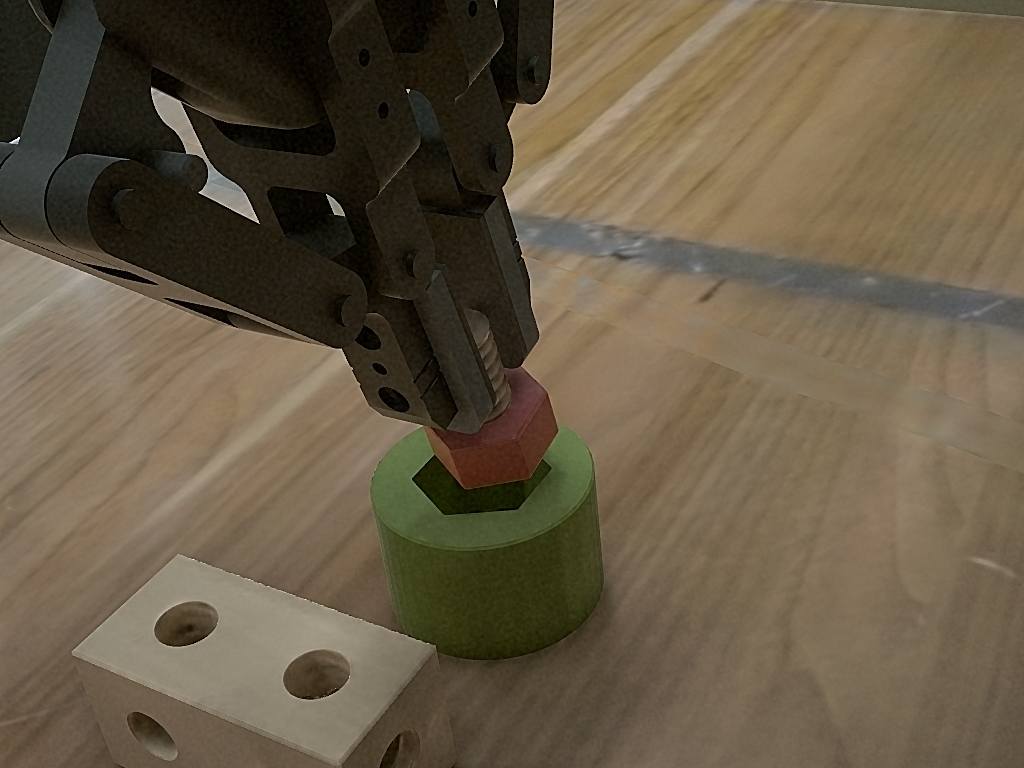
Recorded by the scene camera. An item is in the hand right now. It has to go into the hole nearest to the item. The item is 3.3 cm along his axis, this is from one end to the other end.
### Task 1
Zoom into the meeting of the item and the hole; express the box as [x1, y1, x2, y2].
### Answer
[330, 280, 680, 630]
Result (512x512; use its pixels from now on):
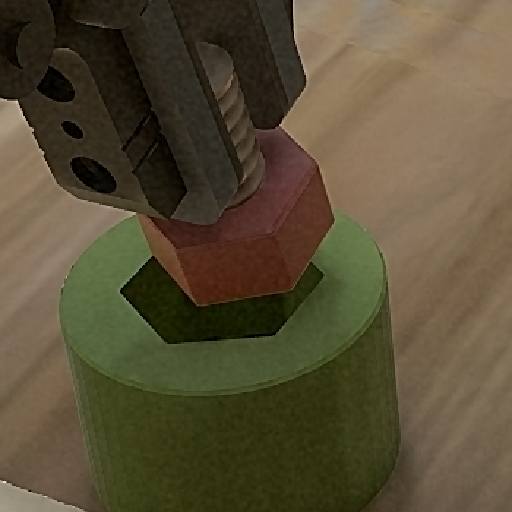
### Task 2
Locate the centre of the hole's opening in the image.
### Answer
[221, 283]
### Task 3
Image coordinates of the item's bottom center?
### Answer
[243, 239]
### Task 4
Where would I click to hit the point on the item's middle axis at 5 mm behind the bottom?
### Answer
[235, 214]
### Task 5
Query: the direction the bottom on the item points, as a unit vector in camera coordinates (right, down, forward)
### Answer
[0.22, 0.69, 0.69]
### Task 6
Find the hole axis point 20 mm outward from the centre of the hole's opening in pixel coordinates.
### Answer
[204, 165]
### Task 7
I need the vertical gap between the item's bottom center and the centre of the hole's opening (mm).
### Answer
6.2
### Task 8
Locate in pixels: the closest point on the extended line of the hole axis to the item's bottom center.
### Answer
[216, 247]
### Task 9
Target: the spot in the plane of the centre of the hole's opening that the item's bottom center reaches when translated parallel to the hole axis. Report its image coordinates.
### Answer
[248, 274]
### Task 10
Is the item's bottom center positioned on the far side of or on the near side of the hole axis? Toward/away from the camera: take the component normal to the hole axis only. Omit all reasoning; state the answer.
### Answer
far side
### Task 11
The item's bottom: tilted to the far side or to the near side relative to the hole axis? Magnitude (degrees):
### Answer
10.0° to the far side
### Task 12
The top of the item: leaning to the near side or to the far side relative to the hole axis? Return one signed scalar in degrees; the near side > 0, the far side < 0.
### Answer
10.0
